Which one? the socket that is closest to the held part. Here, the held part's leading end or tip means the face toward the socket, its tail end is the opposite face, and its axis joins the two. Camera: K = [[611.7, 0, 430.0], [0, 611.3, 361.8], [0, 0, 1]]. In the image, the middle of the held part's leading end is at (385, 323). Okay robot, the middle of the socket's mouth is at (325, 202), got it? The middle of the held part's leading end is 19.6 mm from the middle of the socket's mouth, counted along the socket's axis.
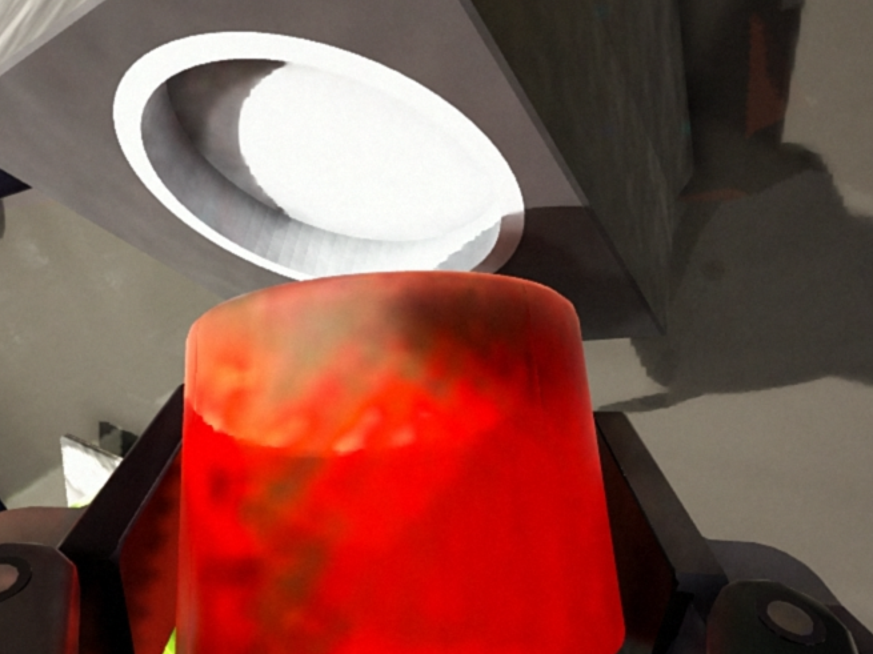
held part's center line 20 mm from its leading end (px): (394, 463)
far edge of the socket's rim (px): (315, 277)
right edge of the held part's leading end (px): (556, 319)
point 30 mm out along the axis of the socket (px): (274, 377)
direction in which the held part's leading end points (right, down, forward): [-0.08, -0.98, 0.16]
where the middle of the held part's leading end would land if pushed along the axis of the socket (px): (411, 210)
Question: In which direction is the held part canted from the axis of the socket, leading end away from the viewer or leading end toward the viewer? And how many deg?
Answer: 7° toward
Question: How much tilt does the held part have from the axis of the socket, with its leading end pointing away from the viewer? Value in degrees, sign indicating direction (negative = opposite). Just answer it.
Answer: -7
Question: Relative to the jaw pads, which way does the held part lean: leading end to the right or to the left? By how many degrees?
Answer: 8° left
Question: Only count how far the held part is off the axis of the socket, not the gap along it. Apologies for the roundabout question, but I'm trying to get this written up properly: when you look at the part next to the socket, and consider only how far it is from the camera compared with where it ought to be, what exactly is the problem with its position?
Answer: It's too close to the camera
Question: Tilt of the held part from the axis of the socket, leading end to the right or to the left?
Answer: left
